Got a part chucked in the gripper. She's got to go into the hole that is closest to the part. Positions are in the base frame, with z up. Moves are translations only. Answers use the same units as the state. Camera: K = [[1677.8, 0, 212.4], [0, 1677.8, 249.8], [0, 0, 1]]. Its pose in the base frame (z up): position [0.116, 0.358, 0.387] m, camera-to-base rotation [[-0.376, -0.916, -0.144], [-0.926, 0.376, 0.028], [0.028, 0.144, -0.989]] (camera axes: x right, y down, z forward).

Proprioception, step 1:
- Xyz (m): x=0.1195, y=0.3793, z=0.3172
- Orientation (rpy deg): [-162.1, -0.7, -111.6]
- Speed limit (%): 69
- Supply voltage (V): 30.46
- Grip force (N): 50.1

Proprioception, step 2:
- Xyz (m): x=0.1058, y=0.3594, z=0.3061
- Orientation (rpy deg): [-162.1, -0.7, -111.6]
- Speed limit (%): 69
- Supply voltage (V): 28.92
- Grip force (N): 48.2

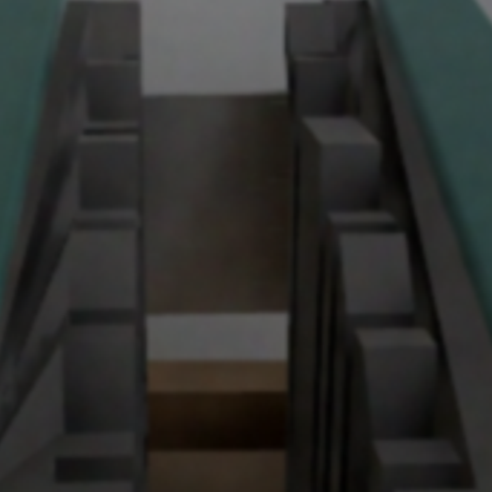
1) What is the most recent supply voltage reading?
28.92 V
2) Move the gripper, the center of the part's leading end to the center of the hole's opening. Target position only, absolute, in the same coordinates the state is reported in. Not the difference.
x=0.0989, y=0.3622, z=0.3058
